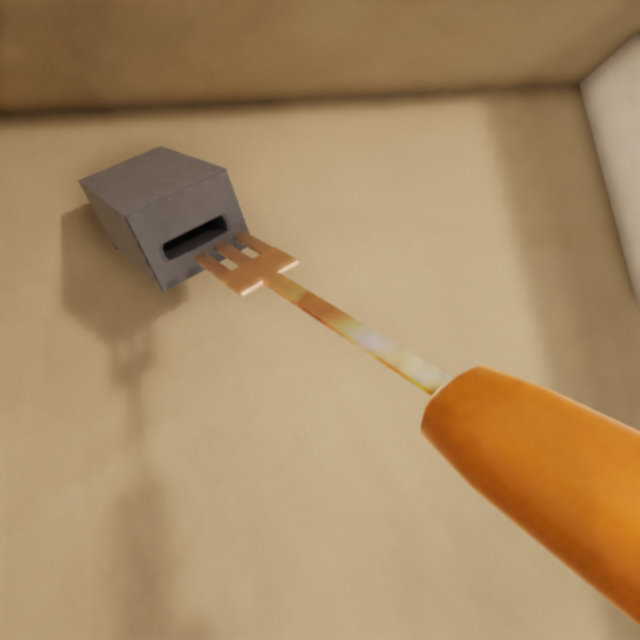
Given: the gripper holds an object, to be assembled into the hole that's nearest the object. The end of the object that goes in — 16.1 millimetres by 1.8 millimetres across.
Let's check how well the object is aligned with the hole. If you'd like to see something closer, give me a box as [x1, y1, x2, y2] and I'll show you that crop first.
[70, 100, 340, 370]
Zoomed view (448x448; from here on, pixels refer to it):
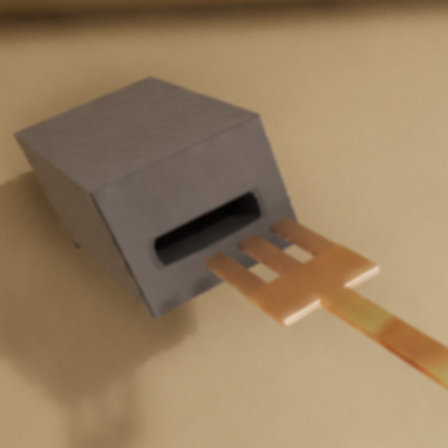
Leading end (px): (246, 240)
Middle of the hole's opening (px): (208, 229)
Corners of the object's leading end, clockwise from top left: (201, 260), (285, 215), (288, 222), (204, 266)
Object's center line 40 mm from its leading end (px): (388, 325)
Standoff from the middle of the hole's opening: 13.1 mm
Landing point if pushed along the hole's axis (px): (213, 220)
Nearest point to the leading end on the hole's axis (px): (241, 249)
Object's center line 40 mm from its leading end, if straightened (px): (384, 326)
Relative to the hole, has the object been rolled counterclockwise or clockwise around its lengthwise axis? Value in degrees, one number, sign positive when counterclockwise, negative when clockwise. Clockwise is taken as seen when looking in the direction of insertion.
0.1
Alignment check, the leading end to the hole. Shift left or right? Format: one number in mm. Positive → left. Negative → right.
1.0
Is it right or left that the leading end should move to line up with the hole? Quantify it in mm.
Left, 1.0 mm
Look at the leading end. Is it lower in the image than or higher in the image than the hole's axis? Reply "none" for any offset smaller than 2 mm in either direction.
none
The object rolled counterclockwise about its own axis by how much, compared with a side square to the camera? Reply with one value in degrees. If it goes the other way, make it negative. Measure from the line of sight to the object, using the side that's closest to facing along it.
-34.4
